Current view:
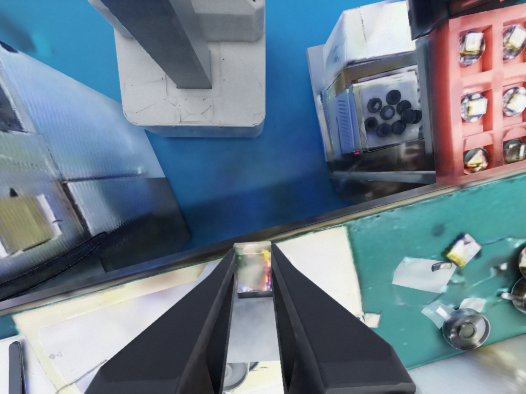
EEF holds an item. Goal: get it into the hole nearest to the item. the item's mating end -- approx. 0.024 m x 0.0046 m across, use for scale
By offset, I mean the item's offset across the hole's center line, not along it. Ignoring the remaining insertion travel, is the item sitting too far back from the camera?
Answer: Yes.
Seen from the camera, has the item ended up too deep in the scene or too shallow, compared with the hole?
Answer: Too deep
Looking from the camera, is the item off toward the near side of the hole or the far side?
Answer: Far side
